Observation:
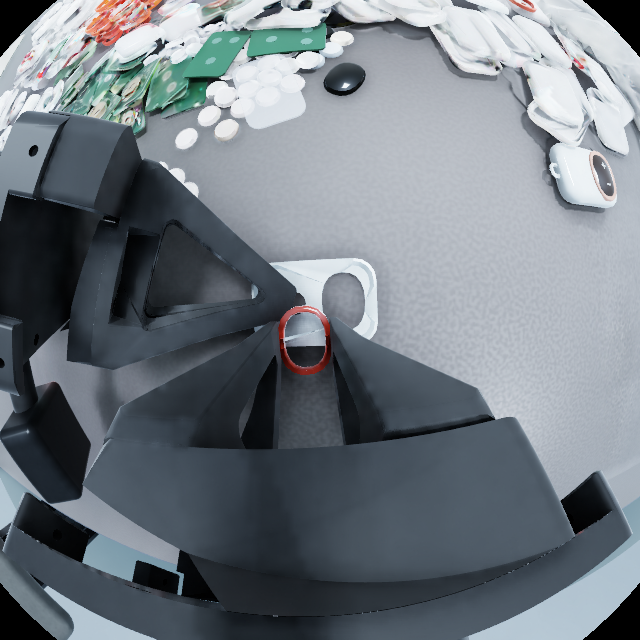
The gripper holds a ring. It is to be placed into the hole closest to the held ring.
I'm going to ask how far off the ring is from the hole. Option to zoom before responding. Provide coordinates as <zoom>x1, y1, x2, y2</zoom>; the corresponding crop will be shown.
<zoom>110, 200, 380, 470</zoom>
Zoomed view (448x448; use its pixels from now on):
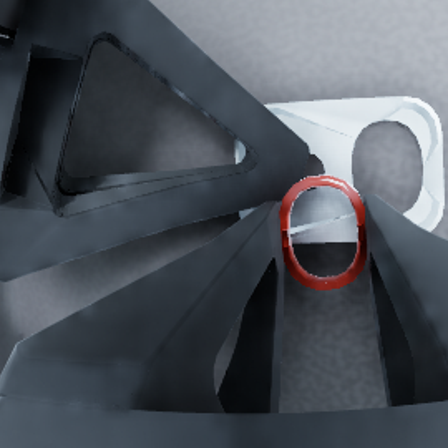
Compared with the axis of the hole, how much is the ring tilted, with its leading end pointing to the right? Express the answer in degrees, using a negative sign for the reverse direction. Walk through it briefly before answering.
Leading end at (323, 231)
10 mm back along its center line: (322, 239)
If it were straight, that would be at (318, 238)
The difference has a component of 4.1 px to the right
At about 4.32 px/mm, that's 4.1 / 4.32 = 0.9 mm
Its back end leans asin(0.9 / 10) = 5° that way, so its leading end points to the left
Answer: -5
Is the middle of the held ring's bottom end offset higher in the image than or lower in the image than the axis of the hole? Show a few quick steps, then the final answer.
Leading end at (323, 231), hole at (337, 171)
Gap along the axis ≈ 2.5 mm
Pushed straight in, it lands at (325, 230)
Its miss has a component of 59.1 px toward the bottom of the picture
Scale that way ≈ 3.93 px/mm
Offset = 59.1 / 3.93 = 15.0 mm
Answer: lower
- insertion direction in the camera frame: [0.08, -0.09, 0.99]
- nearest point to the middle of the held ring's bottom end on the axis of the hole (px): (336, 171)
